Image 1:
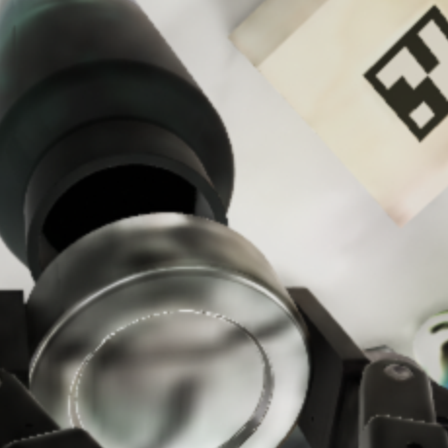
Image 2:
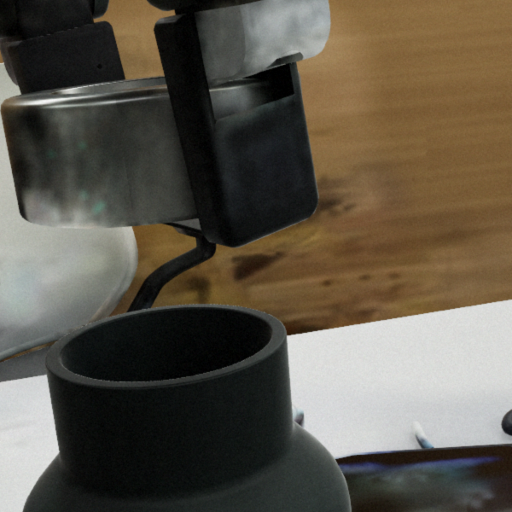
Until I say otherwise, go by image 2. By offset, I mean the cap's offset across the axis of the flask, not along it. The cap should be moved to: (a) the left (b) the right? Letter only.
a

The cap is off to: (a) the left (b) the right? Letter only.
b

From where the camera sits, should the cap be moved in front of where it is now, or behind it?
in front

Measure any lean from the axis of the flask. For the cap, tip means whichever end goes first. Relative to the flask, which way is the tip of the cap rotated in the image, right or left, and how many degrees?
Right, 2 degrees

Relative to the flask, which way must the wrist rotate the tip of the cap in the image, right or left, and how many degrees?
Left, 2 degrees

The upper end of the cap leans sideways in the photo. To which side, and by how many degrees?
Left, 2°
